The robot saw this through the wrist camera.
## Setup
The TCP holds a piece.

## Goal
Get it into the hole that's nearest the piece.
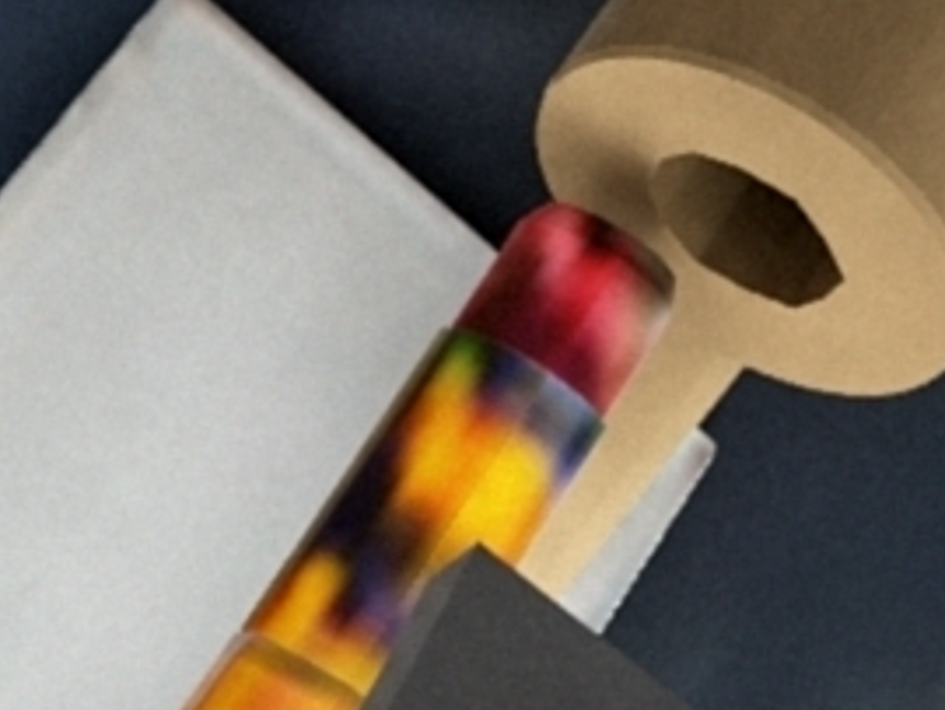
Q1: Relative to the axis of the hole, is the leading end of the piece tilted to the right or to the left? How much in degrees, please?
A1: 1 degree right

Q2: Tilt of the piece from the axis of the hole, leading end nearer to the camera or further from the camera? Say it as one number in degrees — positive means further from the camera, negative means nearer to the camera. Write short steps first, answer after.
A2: If it were straight, the piece would be seen about 60° from end-on
It's seen about 73° from end-on
Its back end leans 73 - 60 = 13° further from the camera, so its leading end points nearer to the camera
Answer: -13

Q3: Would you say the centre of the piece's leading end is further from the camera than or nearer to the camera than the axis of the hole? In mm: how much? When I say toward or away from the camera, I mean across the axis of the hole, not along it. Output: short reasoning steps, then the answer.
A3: Leading end at (616, 242), hole at (744, 231)
Gap along the axis ≈ 3.1 mm
Pushed straight in, it lands at (651, 190)
Its miss has a component of 17.9 px further from the camera
Scale that way ≈ 11.95 px/mm
Offset = 17.9 / 11.95 = 1.5 mm
Answer: 1.5 mm further

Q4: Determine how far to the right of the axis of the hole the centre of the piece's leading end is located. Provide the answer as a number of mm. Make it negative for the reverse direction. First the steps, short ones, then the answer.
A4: Leading end at (616, 242), hole at (744, 231)
Gap along the axis ≈ 3.1 mm
Pushed straight in, it lands at (651, 190)
Its miss has a component of 99.1 px to the left
Scale that way ≈ 23.32 px/mm
Offset = 99.1 / 23.32 = 4.2 mm
Answer: -4.2

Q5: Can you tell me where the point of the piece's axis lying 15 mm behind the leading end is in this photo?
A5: (420, 525)

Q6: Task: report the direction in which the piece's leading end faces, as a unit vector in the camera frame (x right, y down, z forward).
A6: [0.57, -0.77, 0.30]
